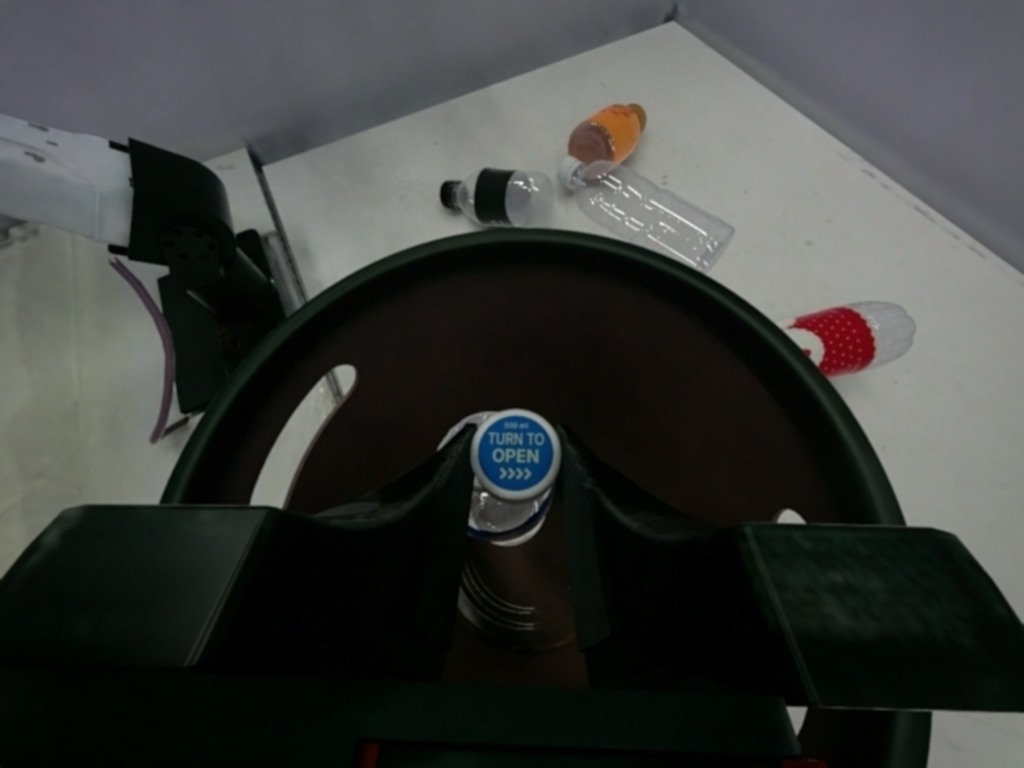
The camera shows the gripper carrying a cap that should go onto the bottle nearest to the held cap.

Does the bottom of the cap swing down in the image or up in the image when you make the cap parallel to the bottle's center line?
Down

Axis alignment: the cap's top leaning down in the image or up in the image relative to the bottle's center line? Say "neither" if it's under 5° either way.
neither

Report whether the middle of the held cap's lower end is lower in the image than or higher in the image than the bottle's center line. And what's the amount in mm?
Lower, 7.0 mm

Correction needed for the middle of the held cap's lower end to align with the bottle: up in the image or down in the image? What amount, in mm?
Up, 7.0 mm
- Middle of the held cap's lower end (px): [516, 459]
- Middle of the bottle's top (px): [482, 444]
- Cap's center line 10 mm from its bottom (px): [515, 454]
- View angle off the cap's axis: 9.9°
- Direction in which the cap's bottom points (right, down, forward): [0.03, 0.36, 0.93]
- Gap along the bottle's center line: 4.6 mm
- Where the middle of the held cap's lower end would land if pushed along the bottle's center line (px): [516, 462]
